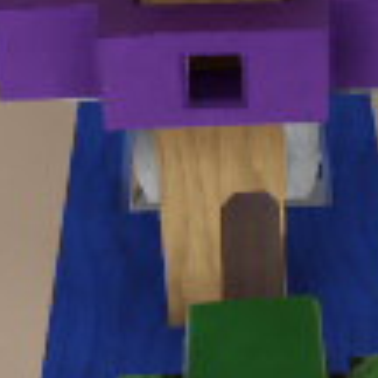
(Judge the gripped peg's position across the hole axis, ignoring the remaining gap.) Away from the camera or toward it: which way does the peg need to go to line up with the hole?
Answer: toward
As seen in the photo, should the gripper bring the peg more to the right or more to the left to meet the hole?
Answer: It should bring it more to the left.
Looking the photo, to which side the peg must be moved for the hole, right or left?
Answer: Left
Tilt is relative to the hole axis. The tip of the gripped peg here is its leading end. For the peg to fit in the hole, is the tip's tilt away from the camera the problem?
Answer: Yes
